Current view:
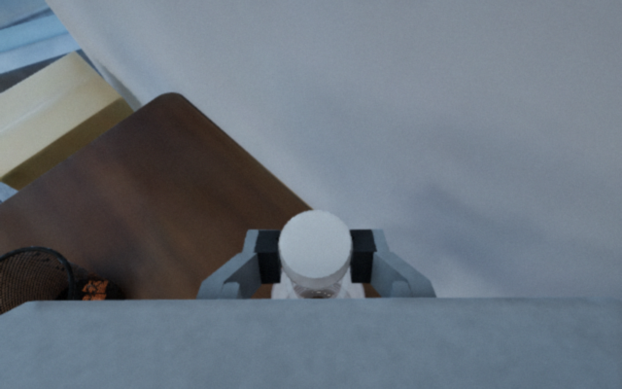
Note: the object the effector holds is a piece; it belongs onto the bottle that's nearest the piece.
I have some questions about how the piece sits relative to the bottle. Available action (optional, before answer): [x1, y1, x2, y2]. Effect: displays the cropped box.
[230, 200, 380, 350]
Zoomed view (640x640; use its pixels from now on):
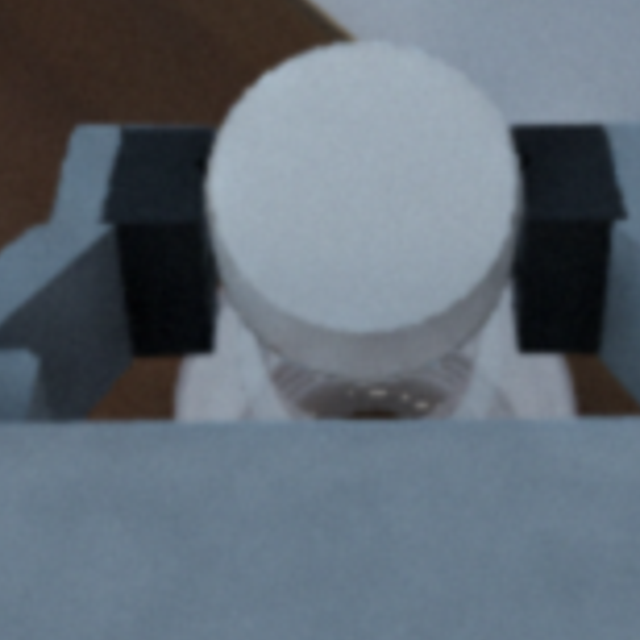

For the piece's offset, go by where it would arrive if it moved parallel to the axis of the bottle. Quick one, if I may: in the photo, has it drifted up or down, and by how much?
Up, 4.4 mm

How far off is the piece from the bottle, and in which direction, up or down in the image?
4.4 mm up

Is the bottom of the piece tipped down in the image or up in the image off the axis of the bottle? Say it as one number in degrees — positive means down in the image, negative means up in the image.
1
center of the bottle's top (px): [369, 340]
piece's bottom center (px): [364, 237]
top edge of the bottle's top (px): [368, 211]
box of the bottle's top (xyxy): [236, 212, 502, 481]
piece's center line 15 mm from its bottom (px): [363, 190]
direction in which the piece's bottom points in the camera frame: [0.01, 0.46, 0.89]

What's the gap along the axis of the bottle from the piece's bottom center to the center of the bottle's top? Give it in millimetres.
Unclear from nearly end-on: probably 23 to 43 mm. A side view would settle it.
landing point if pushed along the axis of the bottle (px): [368, 305]
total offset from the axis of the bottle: 4.4 mm
